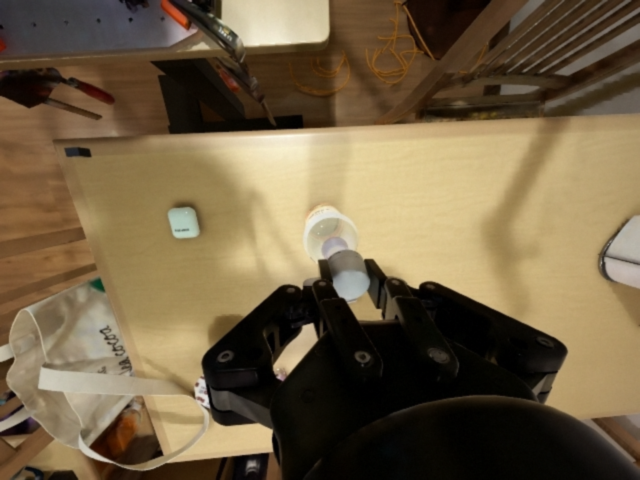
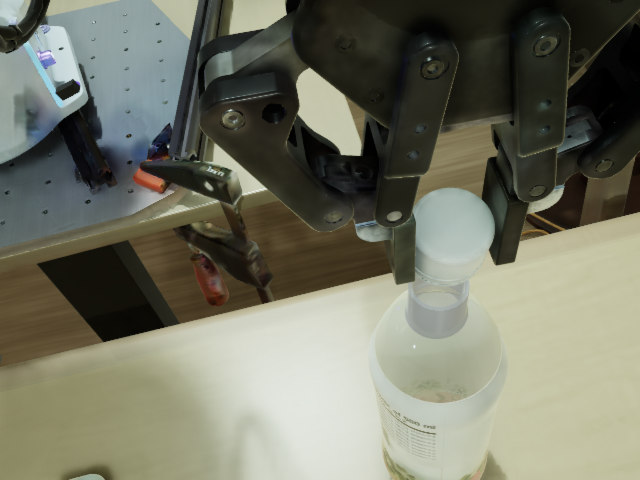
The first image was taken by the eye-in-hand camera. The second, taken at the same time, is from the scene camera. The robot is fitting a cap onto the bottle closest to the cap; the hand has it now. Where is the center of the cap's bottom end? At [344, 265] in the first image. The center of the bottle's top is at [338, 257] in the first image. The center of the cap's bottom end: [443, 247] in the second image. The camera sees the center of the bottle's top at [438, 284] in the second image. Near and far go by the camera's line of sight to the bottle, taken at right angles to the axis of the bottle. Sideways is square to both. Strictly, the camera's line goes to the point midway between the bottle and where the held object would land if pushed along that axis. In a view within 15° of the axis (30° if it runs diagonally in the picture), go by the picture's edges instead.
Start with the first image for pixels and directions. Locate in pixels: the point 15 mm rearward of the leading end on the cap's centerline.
[347, 277]
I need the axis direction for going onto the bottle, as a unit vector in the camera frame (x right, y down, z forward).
[-0.06, -0.26, 0.96]
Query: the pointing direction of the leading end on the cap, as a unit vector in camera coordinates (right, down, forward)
[-0.06, -0.51, 0.86]
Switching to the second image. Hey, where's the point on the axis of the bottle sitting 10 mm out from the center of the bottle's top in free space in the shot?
[439, 270]
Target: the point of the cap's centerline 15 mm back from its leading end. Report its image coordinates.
[447, 232]
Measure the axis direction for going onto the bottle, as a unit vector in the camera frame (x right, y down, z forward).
[0.14, 0.62, 0.78]
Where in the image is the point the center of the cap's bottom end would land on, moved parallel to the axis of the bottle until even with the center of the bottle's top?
[442, 280]
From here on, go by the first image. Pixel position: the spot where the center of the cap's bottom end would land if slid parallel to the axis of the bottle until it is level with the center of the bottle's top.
[340, 256]
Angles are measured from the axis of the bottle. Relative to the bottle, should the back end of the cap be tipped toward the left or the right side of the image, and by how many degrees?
Toward the right side, 6 degrees
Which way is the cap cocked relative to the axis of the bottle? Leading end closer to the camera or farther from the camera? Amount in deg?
14° closer
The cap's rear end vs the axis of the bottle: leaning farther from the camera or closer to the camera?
farther
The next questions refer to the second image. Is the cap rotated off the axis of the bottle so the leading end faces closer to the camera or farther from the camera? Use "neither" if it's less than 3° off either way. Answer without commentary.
farther
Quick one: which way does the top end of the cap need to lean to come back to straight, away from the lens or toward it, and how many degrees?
Away from the lens, 15°
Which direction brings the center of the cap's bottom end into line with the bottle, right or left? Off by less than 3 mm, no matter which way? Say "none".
none
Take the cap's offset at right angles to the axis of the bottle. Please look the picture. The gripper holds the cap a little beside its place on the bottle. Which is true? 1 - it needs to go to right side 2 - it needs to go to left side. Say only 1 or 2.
2
